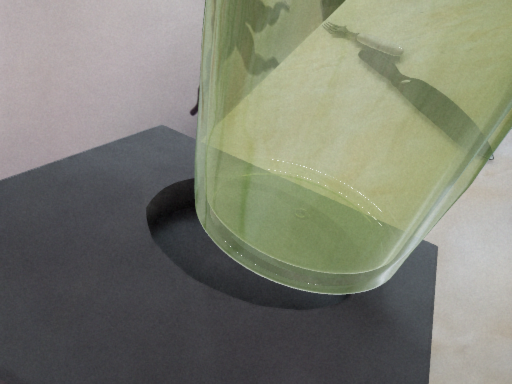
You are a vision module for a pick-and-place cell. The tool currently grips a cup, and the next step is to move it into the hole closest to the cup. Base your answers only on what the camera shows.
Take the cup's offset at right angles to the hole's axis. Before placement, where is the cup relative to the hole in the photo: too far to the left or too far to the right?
It's too far to the right.
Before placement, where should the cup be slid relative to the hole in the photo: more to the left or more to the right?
It should be slid more to the left.
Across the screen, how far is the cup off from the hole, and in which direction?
10.1 mm to the right
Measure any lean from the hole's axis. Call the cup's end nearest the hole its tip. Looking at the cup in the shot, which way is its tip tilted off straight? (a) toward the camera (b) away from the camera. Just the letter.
b
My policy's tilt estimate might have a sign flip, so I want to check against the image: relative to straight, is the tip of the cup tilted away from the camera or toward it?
The tip is tilted away from the camera.
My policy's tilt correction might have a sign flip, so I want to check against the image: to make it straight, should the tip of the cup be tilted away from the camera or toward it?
The tip should be tilted toward the camera.
